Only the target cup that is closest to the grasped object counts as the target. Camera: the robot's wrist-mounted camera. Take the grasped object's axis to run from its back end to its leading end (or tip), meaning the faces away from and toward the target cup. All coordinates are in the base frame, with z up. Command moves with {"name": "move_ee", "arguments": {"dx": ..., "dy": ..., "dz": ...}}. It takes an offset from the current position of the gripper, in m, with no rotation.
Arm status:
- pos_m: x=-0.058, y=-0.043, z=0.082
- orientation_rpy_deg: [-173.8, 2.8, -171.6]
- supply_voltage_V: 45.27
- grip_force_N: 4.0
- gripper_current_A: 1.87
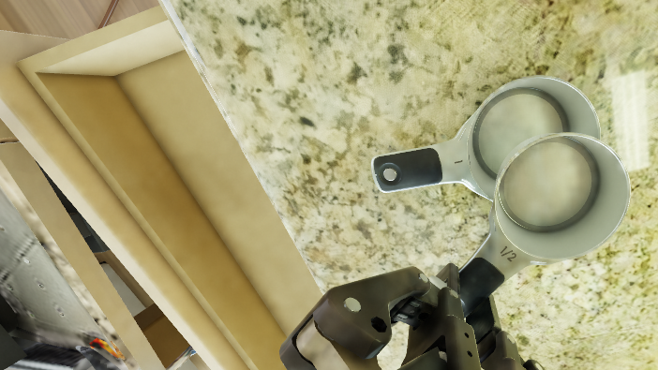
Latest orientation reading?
[-173.8, 2.8, -171.6]
